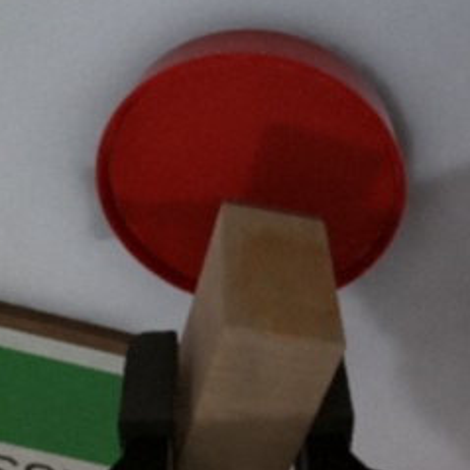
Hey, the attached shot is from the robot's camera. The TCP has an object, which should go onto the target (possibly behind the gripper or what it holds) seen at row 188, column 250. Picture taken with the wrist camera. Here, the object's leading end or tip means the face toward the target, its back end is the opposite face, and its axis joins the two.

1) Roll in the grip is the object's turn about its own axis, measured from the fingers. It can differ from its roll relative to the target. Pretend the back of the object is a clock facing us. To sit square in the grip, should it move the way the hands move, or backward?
It should move backward, 13°.

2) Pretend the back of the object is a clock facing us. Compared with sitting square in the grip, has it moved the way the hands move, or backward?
It has moved the way the hands move, 13°.

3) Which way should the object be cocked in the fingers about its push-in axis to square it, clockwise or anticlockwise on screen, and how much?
anticlockwise, 13°

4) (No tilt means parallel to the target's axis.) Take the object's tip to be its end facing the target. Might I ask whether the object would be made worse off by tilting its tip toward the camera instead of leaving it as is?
No

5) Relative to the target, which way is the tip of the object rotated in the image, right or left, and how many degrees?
Left, 7 degrees

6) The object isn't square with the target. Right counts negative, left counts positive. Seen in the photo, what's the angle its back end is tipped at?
-7°

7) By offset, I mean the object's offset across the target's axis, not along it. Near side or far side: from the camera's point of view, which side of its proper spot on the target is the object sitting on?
Far side

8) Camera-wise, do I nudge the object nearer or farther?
nearer

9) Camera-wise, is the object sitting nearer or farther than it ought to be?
farther

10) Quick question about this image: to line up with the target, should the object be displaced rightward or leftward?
It should be displaced leftward.
